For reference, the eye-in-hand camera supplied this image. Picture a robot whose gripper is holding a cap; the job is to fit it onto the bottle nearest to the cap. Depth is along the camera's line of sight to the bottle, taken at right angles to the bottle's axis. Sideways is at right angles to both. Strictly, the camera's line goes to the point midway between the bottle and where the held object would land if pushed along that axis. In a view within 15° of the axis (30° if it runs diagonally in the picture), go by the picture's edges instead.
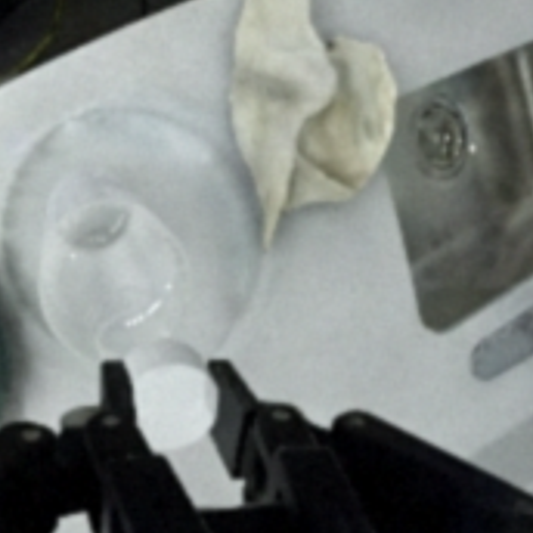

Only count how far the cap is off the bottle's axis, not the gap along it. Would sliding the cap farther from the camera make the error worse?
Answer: Yes
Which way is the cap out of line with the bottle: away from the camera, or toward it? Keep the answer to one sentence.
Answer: It is out of line away from the camera.
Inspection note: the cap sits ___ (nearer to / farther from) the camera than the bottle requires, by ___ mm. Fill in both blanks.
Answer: Farther from, 4 mm
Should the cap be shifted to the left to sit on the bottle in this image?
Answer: Yes
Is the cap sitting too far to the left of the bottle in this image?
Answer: No
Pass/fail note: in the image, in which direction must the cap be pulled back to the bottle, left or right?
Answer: Left
